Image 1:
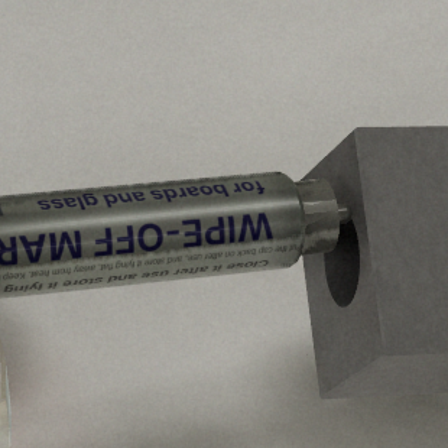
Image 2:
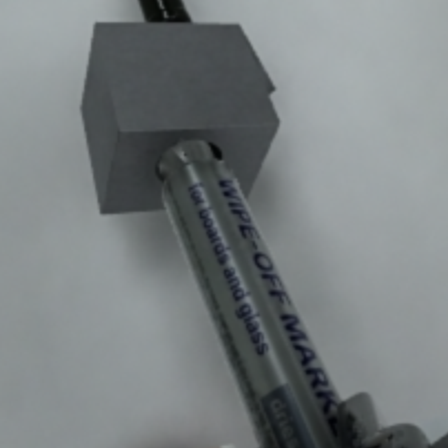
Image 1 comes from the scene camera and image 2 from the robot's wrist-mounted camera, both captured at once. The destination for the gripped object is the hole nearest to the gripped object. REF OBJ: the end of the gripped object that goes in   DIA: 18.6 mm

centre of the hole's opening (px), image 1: (341,258)
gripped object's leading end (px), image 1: (351,212)
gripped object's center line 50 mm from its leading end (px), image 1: (105,236)
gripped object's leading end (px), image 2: (178,141)
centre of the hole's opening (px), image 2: (189,163)
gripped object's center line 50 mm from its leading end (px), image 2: (250,306)
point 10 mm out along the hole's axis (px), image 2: (197,193)
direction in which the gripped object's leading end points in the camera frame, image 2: [-0.35, -0.67, 0.65]
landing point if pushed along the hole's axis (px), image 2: (177,137)
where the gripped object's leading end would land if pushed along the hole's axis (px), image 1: (358,212)
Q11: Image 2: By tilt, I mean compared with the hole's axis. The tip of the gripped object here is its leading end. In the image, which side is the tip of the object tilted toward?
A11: Left
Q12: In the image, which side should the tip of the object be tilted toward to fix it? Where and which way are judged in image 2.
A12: Right
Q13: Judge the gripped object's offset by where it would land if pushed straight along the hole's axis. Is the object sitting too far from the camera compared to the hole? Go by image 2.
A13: No
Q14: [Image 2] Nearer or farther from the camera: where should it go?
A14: farther
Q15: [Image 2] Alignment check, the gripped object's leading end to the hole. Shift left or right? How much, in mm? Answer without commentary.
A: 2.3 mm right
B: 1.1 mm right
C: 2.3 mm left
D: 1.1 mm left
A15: B
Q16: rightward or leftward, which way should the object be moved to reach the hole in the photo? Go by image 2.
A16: rightward
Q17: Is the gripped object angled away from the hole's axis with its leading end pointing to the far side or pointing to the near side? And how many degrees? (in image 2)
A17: far side, 1.1°
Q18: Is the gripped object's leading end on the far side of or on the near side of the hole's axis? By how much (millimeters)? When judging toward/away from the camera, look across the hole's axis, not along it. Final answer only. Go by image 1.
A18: near side, 9.5 mm
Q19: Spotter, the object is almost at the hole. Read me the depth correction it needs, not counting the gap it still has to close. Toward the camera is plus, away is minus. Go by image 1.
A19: -9.5 mm
